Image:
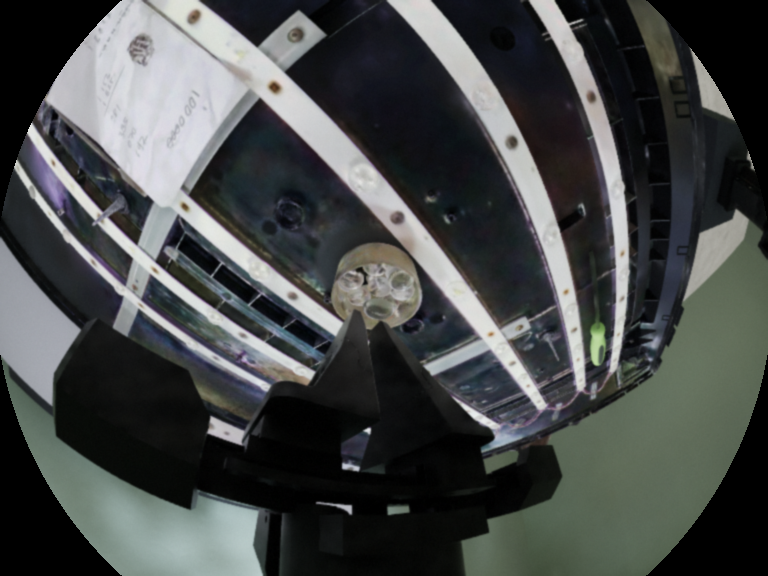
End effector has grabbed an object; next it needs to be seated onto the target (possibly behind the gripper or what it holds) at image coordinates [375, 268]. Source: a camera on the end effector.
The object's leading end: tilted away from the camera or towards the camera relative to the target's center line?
towards

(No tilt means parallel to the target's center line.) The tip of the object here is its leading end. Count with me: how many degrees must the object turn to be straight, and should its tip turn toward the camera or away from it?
12 degrees, away from the camera.

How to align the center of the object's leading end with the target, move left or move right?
left

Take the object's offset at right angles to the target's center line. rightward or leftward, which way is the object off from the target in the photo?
rightward

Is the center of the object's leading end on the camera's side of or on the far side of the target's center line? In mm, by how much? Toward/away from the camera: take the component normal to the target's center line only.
0.0 mm

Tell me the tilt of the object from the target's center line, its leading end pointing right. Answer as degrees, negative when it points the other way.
8

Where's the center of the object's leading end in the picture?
(378, 307)

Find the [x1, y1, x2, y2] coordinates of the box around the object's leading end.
[362, 298, 394, 315]

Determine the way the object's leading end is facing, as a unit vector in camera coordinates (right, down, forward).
[0.10, -0.79, 0.60]

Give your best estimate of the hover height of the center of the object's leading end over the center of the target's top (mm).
32.0

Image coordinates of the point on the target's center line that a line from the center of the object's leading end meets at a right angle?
(376, 307)

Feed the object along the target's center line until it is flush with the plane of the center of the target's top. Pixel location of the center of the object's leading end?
(377, 268)
